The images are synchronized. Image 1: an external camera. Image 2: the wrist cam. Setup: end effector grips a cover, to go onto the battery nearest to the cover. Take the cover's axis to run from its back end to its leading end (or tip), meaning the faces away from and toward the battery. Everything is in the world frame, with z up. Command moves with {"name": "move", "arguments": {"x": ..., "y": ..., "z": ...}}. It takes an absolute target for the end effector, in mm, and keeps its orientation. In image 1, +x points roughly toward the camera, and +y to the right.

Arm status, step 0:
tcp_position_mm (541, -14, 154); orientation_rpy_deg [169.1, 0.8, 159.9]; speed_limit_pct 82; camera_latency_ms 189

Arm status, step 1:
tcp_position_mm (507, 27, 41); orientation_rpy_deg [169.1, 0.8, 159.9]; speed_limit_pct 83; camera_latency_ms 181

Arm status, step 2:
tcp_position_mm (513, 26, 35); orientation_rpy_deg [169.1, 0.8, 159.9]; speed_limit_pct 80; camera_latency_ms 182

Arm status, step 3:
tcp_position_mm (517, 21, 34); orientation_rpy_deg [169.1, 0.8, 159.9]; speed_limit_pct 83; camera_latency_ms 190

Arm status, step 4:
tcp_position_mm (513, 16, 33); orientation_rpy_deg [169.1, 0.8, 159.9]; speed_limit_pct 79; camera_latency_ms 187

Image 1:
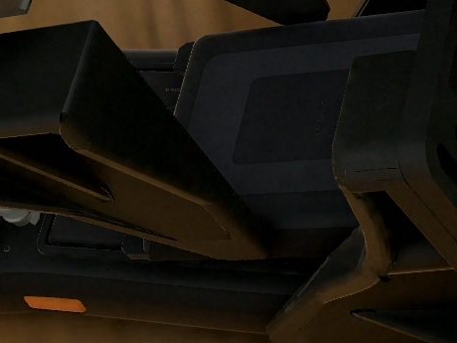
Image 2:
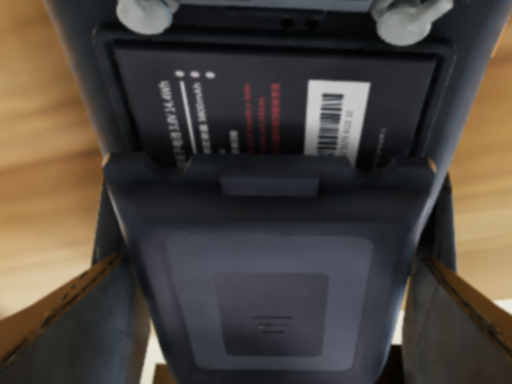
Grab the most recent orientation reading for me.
[169.1, 0.8, 159.9]
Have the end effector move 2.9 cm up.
{"name": "move", "arguments": {"x": 513, "y": 16, "z": 62}}
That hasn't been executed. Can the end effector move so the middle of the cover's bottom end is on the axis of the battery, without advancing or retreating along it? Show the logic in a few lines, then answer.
Now at (513, 16, 33)
Move by (-11, -28, 0)
x: 513 - 11 = 502
y: 16 - 28 = -12
z: 33 + 0 = 33
Final answer: {"name": "move", "arguments": {"x": 502, "y": -12, "z": 33}}
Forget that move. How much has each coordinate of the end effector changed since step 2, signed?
(0, -10, -2)
